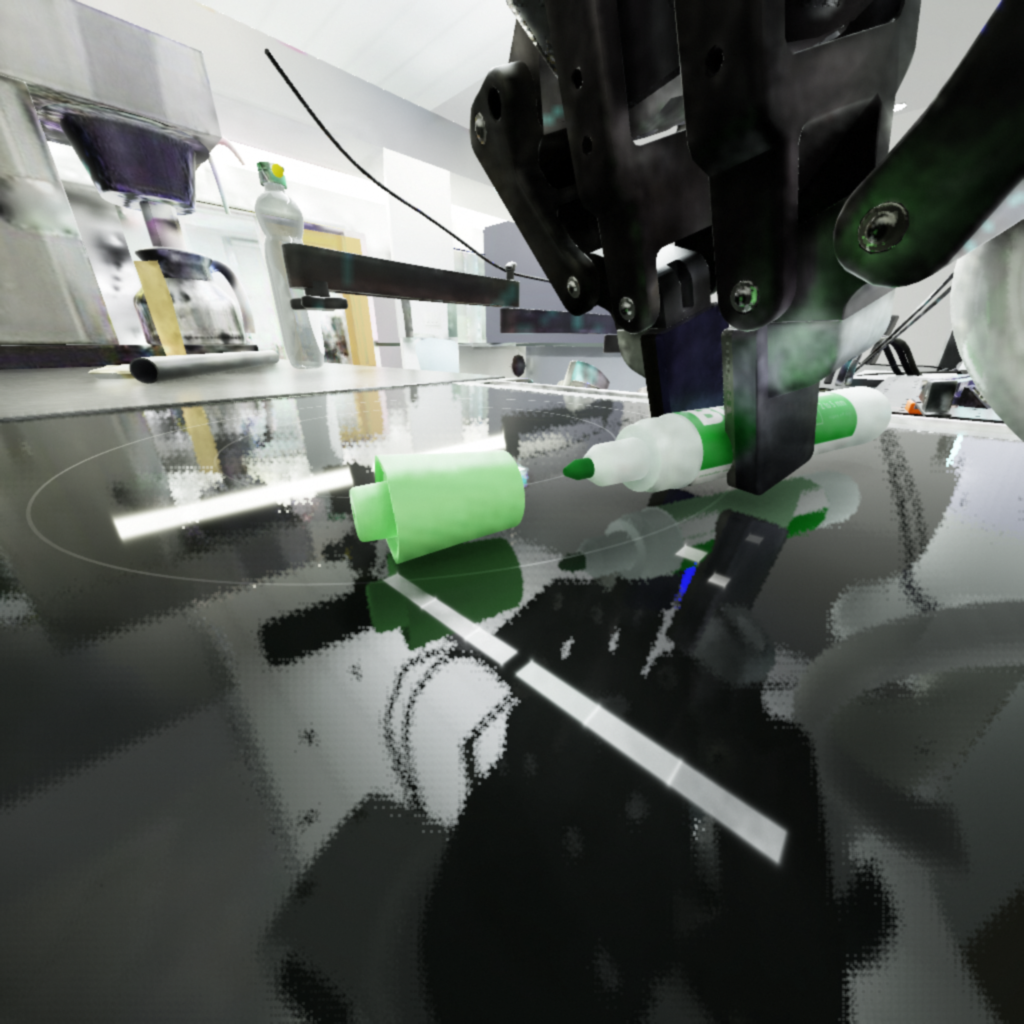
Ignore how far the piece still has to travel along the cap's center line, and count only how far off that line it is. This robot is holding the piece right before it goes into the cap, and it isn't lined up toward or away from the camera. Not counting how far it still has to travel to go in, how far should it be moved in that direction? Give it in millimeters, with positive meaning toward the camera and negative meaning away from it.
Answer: -1 mm
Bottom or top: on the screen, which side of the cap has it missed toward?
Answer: top
